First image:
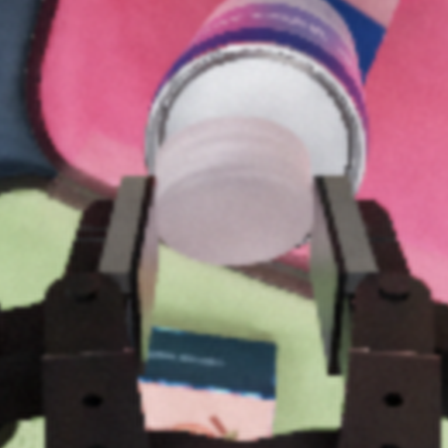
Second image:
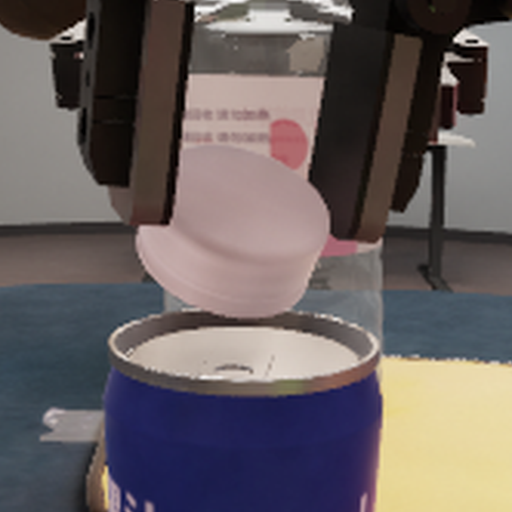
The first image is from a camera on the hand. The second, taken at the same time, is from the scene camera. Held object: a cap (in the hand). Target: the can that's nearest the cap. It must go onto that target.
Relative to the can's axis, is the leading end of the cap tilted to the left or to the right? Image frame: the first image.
Left
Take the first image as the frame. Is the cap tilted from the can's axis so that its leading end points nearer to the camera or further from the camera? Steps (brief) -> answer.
If it were straight, the cap would be seen about 20° from end-on
It's seen about 51° from end-on
Its rear end leans 51 - 20 = 31° further from the camera, so its leading end points nearer to the camera
Answer: Nearer
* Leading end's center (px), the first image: (232, 166)
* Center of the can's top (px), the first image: (254, 150)
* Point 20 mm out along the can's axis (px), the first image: (247, 180)
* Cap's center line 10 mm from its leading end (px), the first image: (234, 205)
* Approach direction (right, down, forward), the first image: [0.17, -0.22, 0.96]
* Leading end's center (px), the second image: (222, 256)
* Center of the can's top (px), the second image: (244, 351)
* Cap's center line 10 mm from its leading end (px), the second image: (237, 215)
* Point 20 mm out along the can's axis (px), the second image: (244, 246)
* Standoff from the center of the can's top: 17.9 mm
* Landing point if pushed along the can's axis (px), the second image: (223, 349)
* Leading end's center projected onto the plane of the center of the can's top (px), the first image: (240, 141)
